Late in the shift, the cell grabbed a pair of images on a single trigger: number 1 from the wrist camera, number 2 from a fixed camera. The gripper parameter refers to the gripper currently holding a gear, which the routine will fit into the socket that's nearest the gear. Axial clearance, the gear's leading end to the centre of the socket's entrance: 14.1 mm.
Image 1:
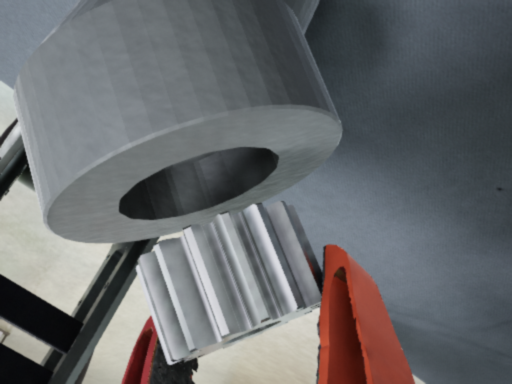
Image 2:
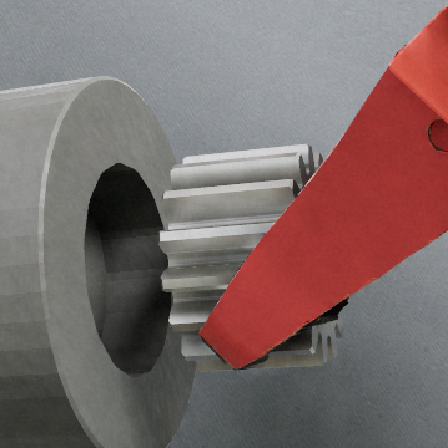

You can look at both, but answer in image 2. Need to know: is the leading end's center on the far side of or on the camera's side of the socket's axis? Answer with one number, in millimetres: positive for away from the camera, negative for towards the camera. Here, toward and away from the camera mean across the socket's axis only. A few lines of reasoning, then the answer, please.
Image 2: leading end at (195,263), socket at (130,269)
Image 1: leading end at (216,237), socket at (200,186)
Let g be the gap along the axis, d the offset away from image 2's camera, and s the offset downward in image 2
s ≈ 0.0 mm
In image 2 it looks 12.8 mm out along the axis: 0.92 g + 0.4 d = 12.8
In image 1 it looks -0.4 mm across the axis (right is positive): 0.98 d + 0.21 s = -0.4
Solving: g = 14.1 mm, d = -0.4 mm
Answer: -0.4

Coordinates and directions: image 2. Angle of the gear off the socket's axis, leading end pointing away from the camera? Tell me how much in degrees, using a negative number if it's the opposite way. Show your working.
If it were straight, the gear would be seen about 69° from end-on
It's seen about 71° from end-on
Its back end leans 71 - 69 = 2° away from the camera, so its leading end points towards the camera
Answer: -2
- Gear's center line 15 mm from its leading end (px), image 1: (237,293)
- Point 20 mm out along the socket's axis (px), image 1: (224,258)
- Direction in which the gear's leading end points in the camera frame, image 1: [-0.36, -0.89, 0.27]
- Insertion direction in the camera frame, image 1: [-0.33, -0.90, 0.28]
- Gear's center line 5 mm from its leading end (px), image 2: (219,261)
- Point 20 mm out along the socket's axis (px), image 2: (224,261)
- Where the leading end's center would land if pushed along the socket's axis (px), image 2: (129,269)
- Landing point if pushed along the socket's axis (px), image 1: (199,187)

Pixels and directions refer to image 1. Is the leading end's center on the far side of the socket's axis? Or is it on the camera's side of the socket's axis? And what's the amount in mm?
0.1 mm to the far side
